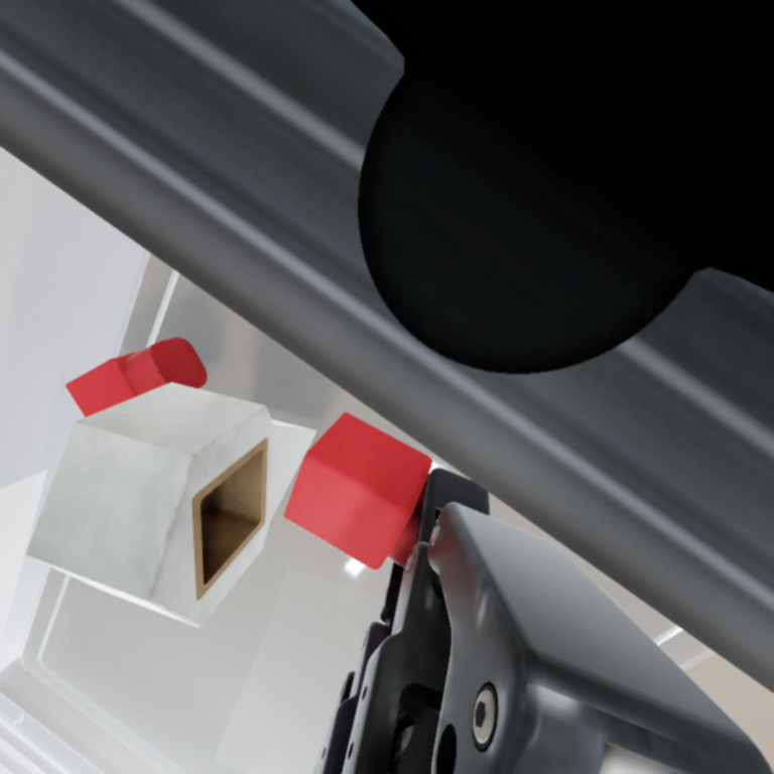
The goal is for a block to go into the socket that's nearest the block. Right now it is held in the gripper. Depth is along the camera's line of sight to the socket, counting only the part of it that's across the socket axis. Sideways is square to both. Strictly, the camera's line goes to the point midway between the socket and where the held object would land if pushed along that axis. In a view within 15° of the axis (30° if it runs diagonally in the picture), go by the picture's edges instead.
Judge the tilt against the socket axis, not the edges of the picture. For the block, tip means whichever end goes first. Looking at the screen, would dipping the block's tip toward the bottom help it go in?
Yes
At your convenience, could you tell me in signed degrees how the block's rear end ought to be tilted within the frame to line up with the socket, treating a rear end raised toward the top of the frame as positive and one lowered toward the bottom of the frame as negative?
+13°
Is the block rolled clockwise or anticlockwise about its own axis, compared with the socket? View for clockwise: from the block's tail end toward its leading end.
anticlockwise
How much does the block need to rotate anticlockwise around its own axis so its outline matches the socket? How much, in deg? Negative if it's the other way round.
-5
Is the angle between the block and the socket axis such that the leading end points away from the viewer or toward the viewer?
toward
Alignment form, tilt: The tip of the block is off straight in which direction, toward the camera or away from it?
The tip is off straight by 9° toward the camera.
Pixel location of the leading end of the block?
[315, 462]
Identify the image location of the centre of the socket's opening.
[235, 512]
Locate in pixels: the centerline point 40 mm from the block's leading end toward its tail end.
[412, 516]
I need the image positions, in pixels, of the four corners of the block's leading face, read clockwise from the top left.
[346, 410], [323, 468], [282, 518], [305, 453]
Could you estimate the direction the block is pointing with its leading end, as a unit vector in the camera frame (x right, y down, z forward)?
[-0.88, -0.46, 0.12]
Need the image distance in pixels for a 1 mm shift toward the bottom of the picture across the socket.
3.0
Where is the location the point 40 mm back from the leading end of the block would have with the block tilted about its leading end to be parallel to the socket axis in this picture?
[421, 491]
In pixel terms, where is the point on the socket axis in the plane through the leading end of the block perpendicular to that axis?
[294, 531]
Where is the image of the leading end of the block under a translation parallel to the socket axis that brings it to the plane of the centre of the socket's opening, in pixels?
[257, 446]
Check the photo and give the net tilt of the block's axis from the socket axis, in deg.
15°
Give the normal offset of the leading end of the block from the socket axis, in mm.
25.0 mm
